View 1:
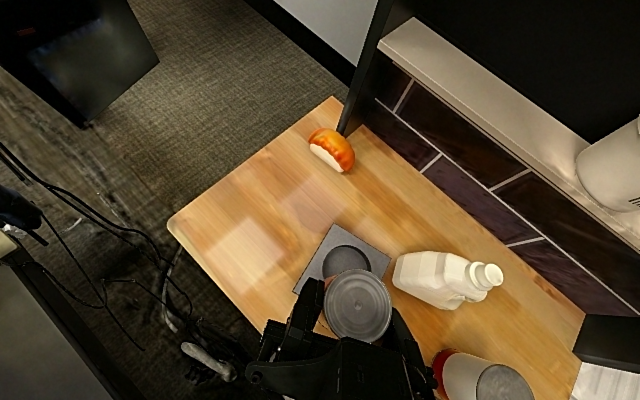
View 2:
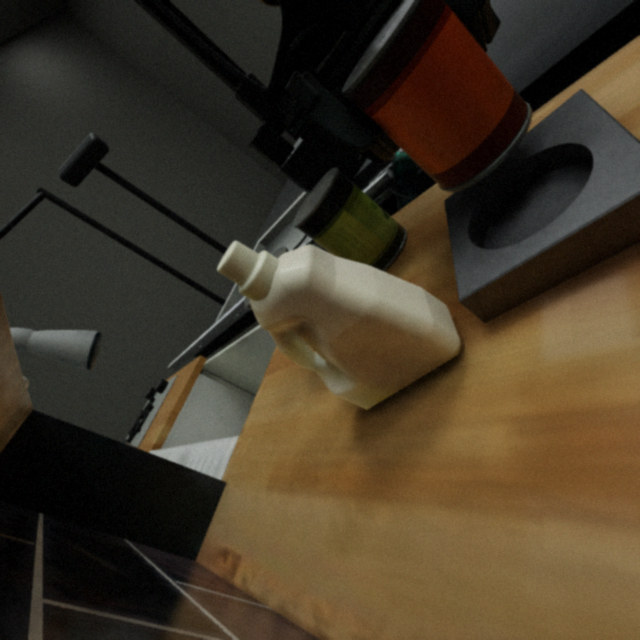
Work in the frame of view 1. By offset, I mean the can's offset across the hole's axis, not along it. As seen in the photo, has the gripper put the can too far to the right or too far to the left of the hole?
It has put it too far to the left.
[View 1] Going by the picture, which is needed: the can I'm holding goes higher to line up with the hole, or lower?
higher
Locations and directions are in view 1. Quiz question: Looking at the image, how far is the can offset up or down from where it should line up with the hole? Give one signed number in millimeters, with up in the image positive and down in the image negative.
-27.9 mm
